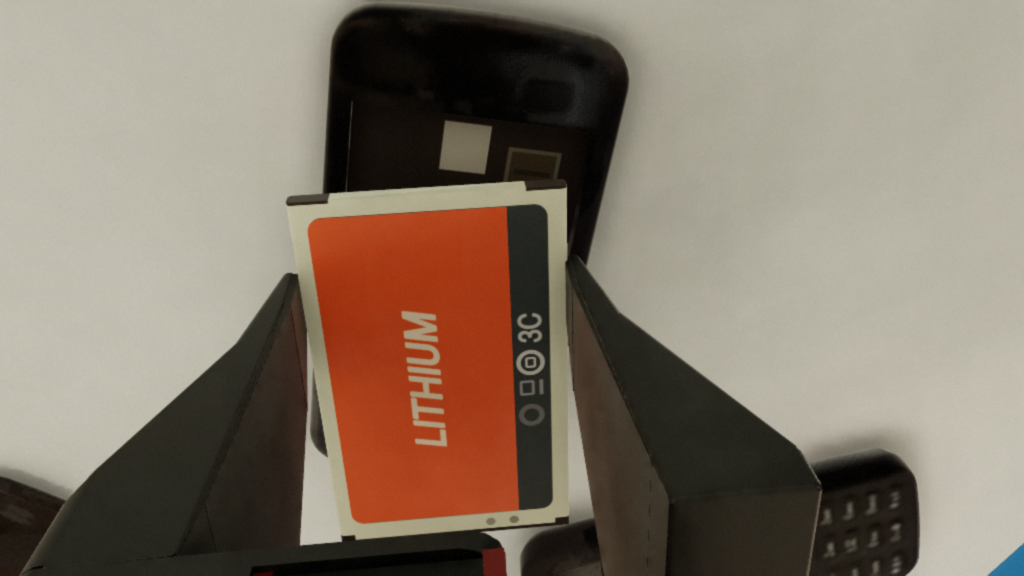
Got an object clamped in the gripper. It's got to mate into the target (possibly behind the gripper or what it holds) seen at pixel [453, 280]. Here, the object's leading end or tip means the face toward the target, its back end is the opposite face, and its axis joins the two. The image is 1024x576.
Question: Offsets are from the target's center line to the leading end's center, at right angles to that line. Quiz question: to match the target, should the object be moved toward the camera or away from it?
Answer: Toward it
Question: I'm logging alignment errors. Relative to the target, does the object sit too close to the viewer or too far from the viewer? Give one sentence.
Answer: It sits too far from the viewer.
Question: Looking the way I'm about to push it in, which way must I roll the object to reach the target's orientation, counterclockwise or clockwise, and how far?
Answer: Clockwise, 11°.
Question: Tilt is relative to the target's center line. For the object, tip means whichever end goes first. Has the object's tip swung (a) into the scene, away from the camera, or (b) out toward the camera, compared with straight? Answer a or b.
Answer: a
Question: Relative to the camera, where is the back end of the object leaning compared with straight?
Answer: Toward the camera
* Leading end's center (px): (443, 372)
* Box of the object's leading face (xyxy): [288, 178, 567, 533]
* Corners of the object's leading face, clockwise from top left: (288, 195), (564, 178), (567, 513), (343, 533)
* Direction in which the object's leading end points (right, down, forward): [-0.09, -0.45, 0.89]
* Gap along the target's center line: 34.4 mm
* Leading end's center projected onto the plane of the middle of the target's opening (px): (442, 292)
